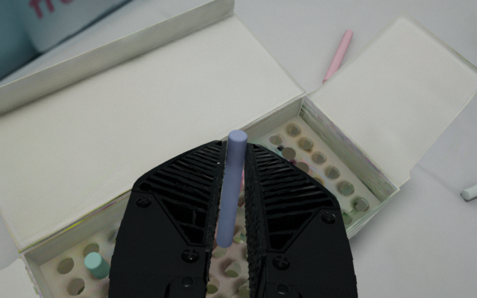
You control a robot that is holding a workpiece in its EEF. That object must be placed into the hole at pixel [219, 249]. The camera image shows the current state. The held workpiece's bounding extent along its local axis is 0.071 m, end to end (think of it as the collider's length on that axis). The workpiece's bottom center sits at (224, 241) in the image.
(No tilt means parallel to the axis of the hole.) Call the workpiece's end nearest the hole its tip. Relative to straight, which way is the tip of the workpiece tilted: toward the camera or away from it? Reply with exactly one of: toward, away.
toward
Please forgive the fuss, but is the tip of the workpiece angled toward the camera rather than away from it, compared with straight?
Yes
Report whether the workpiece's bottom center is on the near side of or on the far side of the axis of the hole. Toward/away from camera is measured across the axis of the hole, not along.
far side
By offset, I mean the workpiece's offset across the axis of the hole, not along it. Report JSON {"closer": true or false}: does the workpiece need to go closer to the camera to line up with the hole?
{"closer": true}
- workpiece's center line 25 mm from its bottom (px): (228, 209)
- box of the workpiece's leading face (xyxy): [216, 234, 232, 247]
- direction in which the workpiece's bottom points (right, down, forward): [-0.10, 0.77, 0.63]
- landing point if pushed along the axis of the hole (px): (224, 242)
